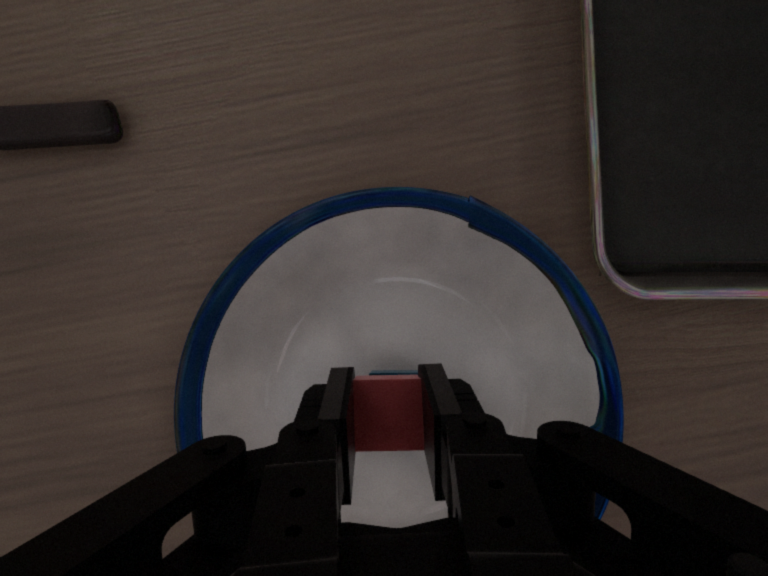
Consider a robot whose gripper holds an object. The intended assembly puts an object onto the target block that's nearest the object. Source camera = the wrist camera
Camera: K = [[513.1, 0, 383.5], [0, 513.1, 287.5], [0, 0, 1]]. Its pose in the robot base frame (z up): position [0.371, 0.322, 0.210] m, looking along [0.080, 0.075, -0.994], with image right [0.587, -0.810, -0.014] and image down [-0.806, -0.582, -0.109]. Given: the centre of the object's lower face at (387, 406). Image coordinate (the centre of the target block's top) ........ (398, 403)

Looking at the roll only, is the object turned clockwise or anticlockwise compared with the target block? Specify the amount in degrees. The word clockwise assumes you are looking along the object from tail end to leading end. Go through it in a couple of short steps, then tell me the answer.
Across its leading end, its midline runs from (355, 406) to (419, 405)
Matched to the target block, that would run from (355, 406) to (419, 406)
So it's rolled about 1° anticlockwise
Answer: Anticlockwise, 1°
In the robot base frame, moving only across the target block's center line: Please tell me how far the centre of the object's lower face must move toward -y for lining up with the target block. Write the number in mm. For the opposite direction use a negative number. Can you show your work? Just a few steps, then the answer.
Move to the right ≈ 3.7 mm, along [0.59, -0.81, 0.00]
Move toward the bottom of the picture ≈ 0.1 mm, along [-0.81, -0.59, 0.00]
y: 3.7 × -0.81 + 0.1 × -0.59 = -3.1 mm
Answer: +3.1
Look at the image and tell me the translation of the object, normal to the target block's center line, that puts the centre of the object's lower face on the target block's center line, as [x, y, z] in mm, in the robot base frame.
[2.1, -3.0, 0.0]
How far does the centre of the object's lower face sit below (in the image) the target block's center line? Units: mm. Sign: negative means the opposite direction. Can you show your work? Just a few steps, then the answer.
Leading end at (387, 406), target block at (398, 403)
Gap along the axis ≈ 9.8 mm
Pushed straight on, it lands at (387, 402)
Its miss has a component of 0.2 px toward the top of the picture
Scale that way ≈ 3.0 px/mm
Offset = 0.2 / 3.0 = 0.1 mm
Answer: -0.1
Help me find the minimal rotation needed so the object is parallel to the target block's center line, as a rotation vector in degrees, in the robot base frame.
[-1, 0, 0]
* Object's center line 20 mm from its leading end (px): (387, 414)
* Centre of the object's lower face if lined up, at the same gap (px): (399, 406)
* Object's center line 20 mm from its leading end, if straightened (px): (387, 414)
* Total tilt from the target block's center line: 1°
